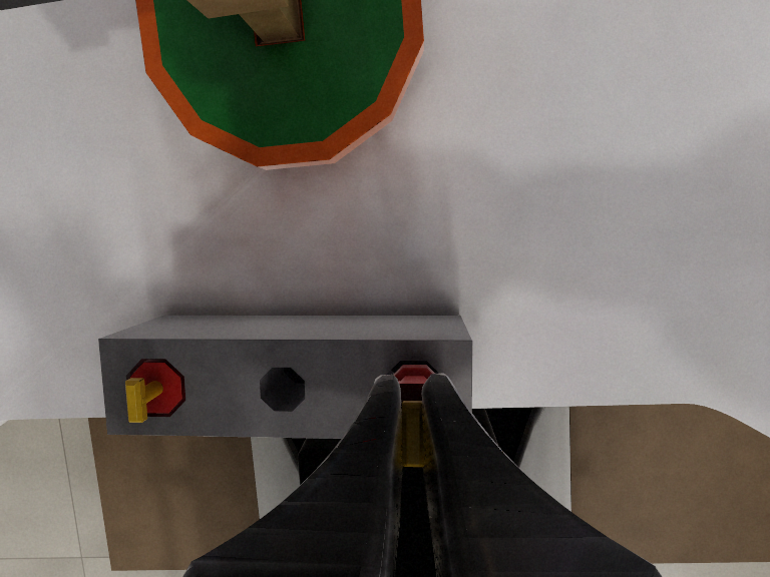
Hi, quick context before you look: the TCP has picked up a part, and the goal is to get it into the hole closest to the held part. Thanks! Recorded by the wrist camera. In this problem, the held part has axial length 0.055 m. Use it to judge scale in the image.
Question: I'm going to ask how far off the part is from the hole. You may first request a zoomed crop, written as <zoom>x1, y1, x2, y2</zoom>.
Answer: <zoom>250, 270, 530, 550</zoom>
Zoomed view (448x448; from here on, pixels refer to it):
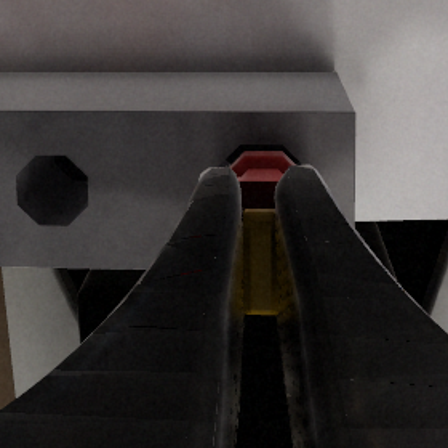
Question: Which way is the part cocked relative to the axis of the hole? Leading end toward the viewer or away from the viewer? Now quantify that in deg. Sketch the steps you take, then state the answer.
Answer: If it were straight, the part would be seen about 20° from end-on
It's seen about 10° from end-on
Its rear end leans 20 - 10 = 10° toward the viewer, so its leading end points away from the viewer
Answer: Away, 10 degrees
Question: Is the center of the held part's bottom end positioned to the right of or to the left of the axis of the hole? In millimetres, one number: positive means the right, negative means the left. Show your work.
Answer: Leading end at (264, 195), hole at (261, 193)
Gap along the axis ≈ 3.1 mm
Pushed straight in, it lands at (264, 190)
Its miss has a component of 2.5 px to the right
Scale that way ≈ 4.64 px/mm
Offset = 2.5 / 4.64 = 0.5 mm
Answer: 0.5
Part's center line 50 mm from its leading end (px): (261, 257)
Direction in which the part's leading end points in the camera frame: [0.07, 0.04, 1.00]
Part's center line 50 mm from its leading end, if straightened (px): (262, 314)
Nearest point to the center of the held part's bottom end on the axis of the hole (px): (261, 198)
